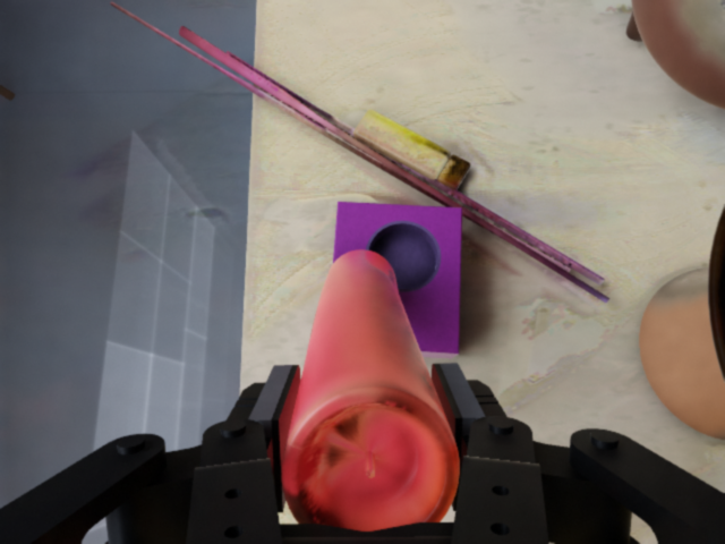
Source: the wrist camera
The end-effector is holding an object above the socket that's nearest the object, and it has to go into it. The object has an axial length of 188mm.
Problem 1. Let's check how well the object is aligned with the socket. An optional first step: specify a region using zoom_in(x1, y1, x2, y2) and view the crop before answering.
zoom_in(230, 100, 590, 460)
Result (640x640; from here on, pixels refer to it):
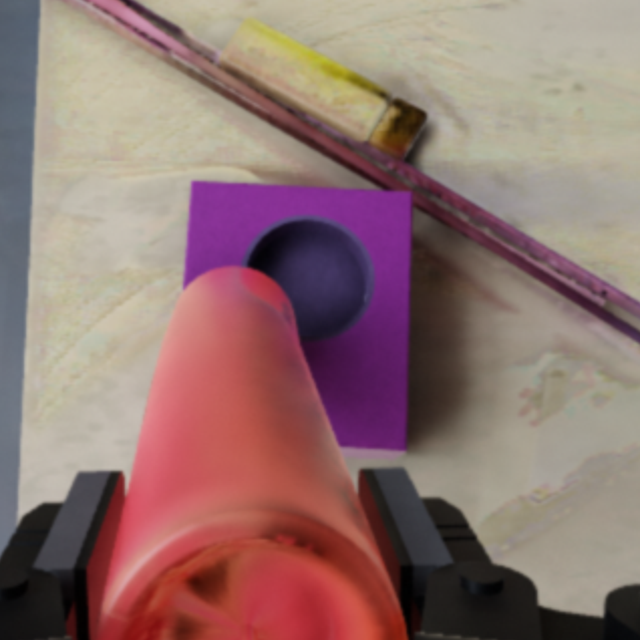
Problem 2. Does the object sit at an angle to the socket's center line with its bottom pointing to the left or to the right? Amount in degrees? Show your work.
Bottom at [233, 325]
50 mm back along its center line: [237, 365]
If it were straight, that would be at [228, 282]
The difference has a component of 8.5 px to the right
At about 3.95 px/mm, that's 8.5 / 3.95 = 2.2 mm
Its upper end leans asin(2.2 / 50) = 3° that way, so its bottom points to the left
Final answer: 3° left
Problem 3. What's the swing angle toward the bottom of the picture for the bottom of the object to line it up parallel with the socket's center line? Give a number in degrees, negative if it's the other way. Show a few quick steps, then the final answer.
Bottom at [233, 325]
50 mm back along its center line: [237, 365]
If it were straight, that would be at [228, 282]
The difference has a component of 78.7 px toward the bottom of the picture
At about 3.86 px/mm, that's 78.7 / 3.86 = 20.4 mm
Its upper end leans asin(20.4 / 50) = 24° that way, so its bottom points toward the top of the picture
Final answer: 24
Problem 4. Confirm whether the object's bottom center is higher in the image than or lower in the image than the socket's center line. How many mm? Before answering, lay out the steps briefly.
Bottom at [233, 325], socket at [307, 277]
Gap along the axis ≈ 8.5 mm
Pushed straight in, it lands at [234, 331]
Its miss has a component of 53.5 px toward the bottom of the picture
Scale that way ≈ 3.11 px/mm
Offset = 53.5 / 3.11 = 17.2 mm
Final answer: 17.2 mm lower
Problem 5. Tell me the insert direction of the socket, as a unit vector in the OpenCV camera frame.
[0.03, 0.24, 0.97]
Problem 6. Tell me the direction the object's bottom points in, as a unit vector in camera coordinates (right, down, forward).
[-0.02, -0.18, 0.98]
